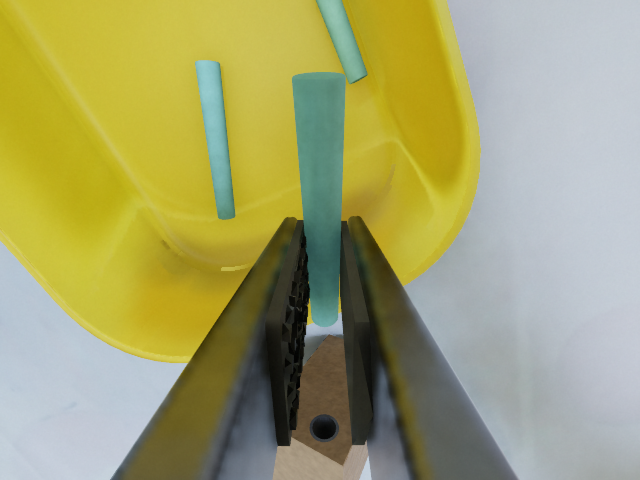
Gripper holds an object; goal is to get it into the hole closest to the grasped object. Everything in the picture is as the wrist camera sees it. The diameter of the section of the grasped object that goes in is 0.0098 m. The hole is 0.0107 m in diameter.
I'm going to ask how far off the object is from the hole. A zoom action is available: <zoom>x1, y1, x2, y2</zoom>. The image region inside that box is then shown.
<zoom>100, 90, 490, 480</zoom>
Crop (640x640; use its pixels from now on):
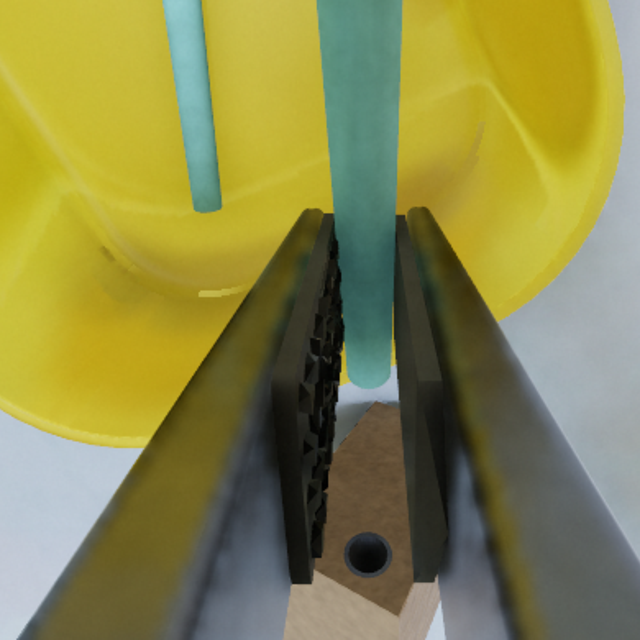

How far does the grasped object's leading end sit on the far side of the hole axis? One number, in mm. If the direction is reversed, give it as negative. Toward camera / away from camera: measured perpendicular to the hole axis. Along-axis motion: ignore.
-8.7

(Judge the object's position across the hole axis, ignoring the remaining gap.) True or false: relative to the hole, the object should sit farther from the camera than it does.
True

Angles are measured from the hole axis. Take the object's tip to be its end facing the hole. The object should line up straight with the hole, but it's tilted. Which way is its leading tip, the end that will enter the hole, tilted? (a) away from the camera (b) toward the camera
a

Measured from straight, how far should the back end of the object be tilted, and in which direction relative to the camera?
15°, away from the camera
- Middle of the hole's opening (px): [367, 554]
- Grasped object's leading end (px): [368, 372]
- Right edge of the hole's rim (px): [387, 554]
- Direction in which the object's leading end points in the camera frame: [0.03, 0.81, 0.59]
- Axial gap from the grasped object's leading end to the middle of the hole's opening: 65.1 mm
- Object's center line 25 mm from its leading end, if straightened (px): [368, 261]
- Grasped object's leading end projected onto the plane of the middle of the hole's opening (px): [370, 586]
